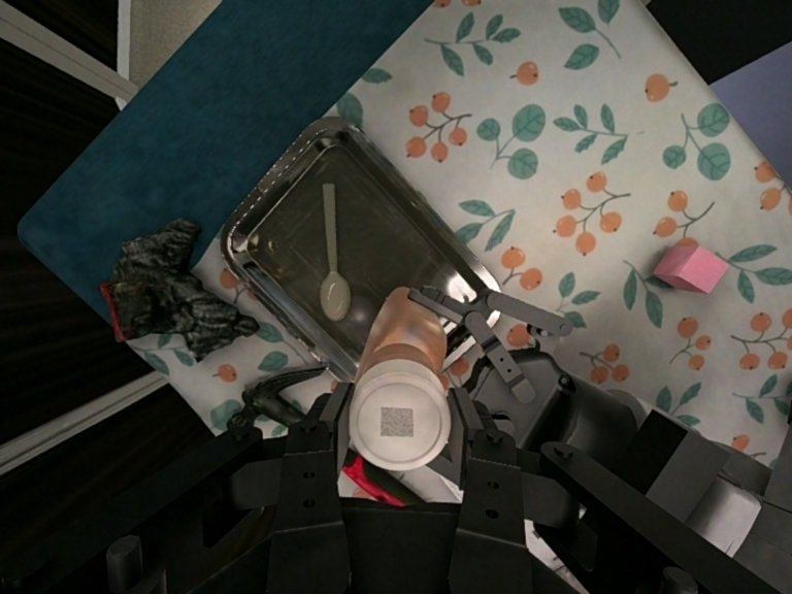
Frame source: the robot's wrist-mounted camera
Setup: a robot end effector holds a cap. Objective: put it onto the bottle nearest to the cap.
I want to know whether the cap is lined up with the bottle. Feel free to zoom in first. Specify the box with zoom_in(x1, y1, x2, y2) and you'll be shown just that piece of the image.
zoom_in(320, 280, 490, 450)
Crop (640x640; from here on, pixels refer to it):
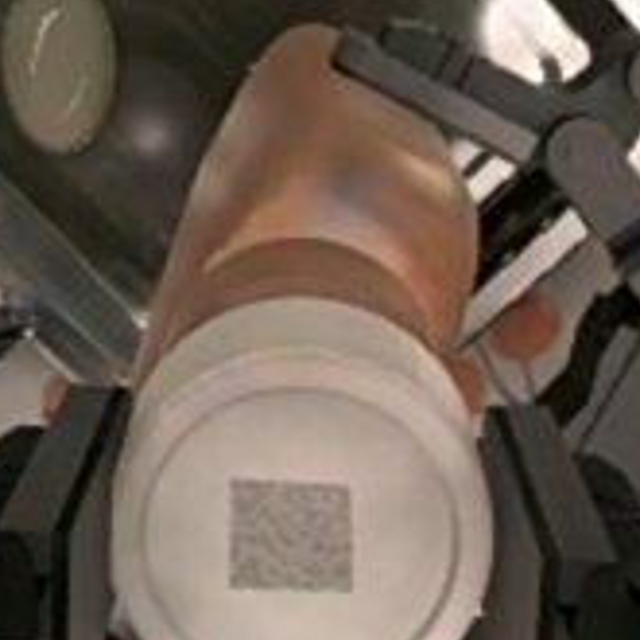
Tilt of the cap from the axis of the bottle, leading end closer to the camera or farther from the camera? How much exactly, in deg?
0°
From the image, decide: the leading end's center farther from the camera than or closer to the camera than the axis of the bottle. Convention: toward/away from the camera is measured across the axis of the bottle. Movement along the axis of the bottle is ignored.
farther
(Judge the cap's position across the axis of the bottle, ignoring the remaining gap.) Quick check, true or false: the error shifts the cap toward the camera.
False
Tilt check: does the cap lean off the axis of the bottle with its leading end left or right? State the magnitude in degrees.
1° right
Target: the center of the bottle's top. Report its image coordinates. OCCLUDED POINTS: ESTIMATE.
[299, 427]
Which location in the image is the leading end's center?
[300, 469]
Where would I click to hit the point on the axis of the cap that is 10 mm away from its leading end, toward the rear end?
[299, 508]
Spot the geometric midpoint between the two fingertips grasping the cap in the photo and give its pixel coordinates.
[304, 498]
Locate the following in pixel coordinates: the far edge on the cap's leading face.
[301, 635]
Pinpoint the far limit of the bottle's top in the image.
[301, 574]
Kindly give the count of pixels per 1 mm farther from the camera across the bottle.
8.0
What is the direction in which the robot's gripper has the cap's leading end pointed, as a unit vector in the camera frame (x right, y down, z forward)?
[0.02, -0.13, 0.99]
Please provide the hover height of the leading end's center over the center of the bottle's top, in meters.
0.005
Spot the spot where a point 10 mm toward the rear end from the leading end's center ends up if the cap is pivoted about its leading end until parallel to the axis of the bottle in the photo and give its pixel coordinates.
[300, 508]
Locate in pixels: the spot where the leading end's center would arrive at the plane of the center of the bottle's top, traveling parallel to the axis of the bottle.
[300, 452]
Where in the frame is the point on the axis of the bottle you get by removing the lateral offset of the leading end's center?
[300, 442]
